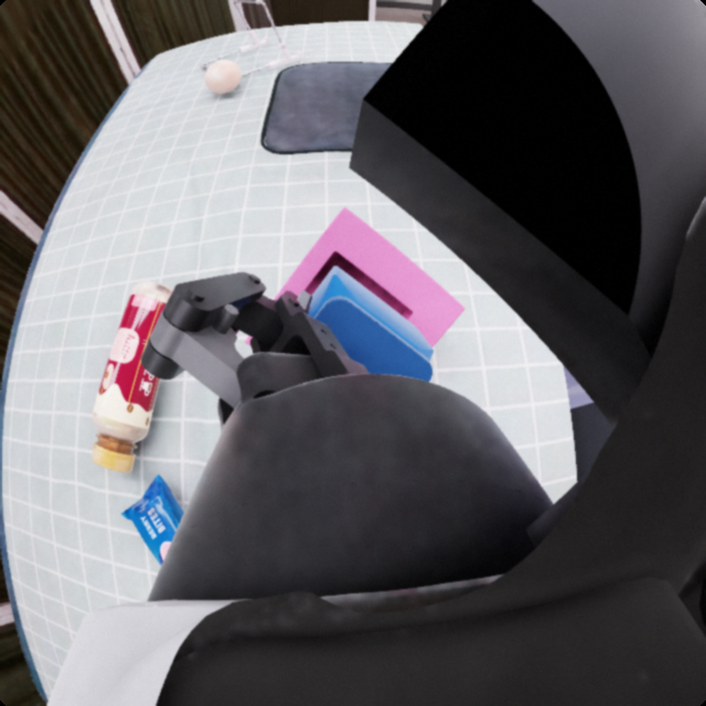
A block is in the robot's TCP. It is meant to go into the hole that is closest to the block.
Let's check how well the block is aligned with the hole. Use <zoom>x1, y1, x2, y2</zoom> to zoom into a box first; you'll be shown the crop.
<zoom>220, 170, 490, 440</zoom>
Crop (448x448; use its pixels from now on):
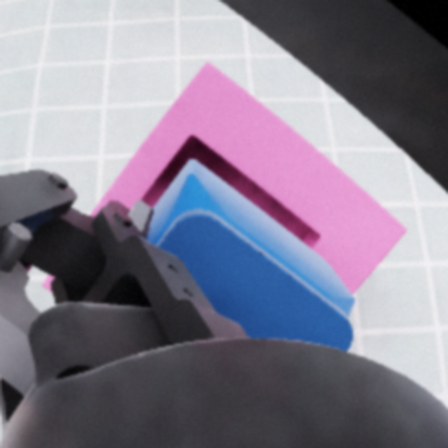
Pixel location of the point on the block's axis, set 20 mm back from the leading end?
(210, 298)
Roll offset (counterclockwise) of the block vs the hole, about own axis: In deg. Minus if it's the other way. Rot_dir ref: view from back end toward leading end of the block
1
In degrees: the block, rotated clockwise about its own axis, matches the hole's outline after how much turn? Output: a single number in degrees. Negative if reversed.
1
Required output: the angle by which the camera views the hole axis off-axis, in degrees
16°
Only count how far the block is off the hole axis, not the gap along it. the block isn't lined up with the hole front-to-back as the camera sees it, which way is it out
back, away from the camera
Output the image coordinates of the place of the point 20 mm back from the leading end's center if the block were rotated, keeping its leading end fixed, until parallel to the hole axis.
(211, 298)
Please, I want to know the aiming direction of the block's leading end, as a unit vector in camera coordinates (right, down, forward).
[-0.04, -0.36, 0.93]
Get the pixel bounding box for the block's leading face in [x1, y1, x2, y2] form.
[89, 156, 329, 385]
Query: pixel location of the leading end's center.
(208, 279)
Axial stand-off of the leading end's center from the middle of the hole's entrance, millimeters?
Hard to tell from this far: roughly 13 to 36 mm. A closer look would help.
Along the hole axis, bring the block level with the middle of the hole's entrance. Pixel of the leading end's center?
(205, 260)
